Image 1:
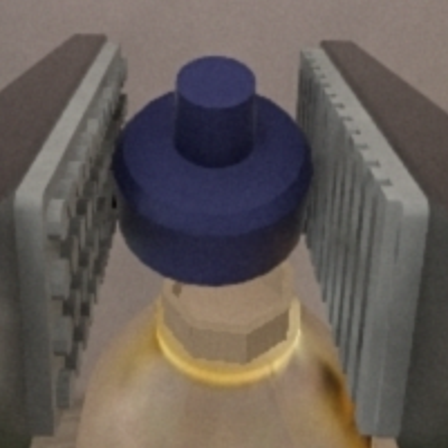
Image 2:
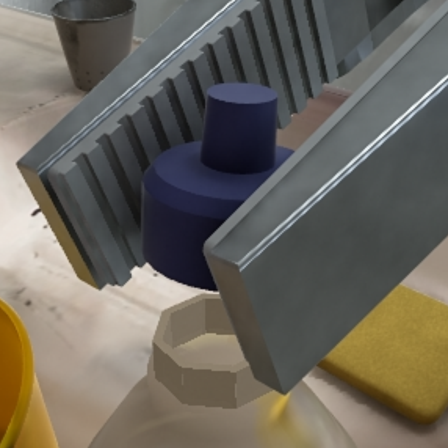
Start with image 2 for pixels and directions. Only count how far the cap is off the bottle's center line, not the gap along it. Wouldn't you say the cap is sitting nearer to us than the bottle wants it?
Yes
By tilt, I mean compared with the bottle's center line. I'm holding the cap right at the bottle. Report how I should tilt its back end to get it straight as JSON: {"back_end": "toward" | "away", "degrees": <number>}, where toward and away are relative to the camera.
{"back_end": "toward", "degrees": 6.1}
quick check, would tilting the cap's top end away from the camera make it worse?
yes
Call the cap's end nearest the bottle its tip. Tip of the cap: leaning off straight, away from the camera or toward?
Toward
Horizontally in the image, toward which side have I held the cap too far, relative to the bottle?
The right.
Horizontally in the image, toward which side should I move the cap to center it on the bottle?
The left.
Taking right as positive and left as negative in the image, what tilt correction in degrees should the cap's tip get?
4.2°
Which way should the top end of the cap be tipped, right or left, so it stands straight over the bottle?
It should be tipped left.
